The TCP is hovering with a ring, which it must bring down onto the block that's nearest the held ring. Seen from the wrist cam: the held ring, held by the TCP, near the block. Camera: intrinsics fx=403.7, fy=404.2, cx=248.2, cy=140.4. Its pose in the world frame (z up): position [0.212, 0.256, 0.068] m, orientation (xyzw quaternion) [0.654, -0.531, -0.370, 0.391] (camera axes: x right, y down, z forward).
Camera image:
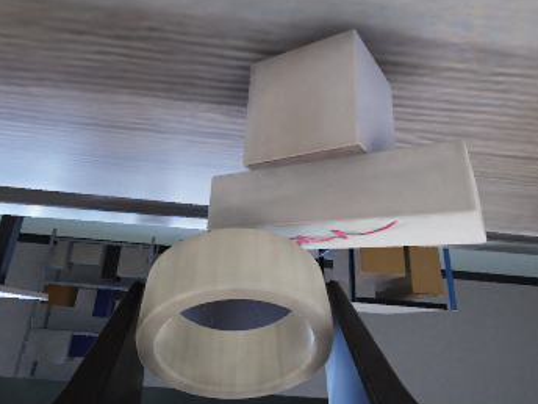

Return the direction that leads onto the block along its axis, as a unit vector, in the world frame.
[0.00, 0.00, -1.00]
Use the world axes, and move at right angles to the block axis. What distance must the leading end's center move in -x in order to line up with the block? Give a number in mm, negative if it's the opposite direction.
-9
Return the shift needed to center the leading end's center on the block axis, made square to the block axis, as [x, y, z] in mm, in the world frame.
[9.1, -23.2, 0.0]
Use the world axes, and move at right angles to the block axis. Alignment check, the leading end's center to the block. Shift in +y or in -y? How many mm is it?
23 mm -y
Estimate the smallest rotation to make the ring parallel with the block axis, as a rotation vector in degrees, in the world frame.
[0, -33, 0]
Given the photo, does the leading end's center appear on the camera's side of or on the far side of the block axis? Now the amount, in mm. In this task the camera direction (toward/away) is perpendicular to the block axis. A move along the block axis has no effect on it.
3 mm to the far side
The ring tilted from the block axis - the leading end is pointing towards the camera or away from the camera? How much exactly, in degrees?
32 degrees away
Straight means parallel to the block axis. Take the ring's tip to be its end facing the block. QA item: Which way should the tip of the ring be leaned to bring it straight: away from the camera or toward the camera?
The tip should be leaned 32° toward the camera.
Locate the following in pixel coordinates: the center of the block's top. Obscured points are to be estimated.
(340, 237)
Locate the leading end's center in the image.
(235, 290)
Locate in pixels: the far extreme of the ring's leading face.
(246, 340)
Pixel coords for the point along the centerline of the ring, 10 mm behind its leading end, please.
(235, 329)
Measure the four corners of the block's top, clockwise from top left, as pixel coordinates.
(203, 231), (478, 212), (489, 244), (260, 251)
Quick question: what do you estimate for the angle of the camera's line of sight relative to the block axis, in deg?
78
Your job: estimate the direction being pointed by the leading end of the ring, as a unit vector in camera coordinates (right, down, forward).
[-0.03, -0.54, 0.84]
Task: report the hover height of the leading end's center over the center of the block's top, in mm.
13
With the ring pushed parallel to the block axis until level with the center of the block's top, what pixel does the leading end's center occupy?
(240, 234)
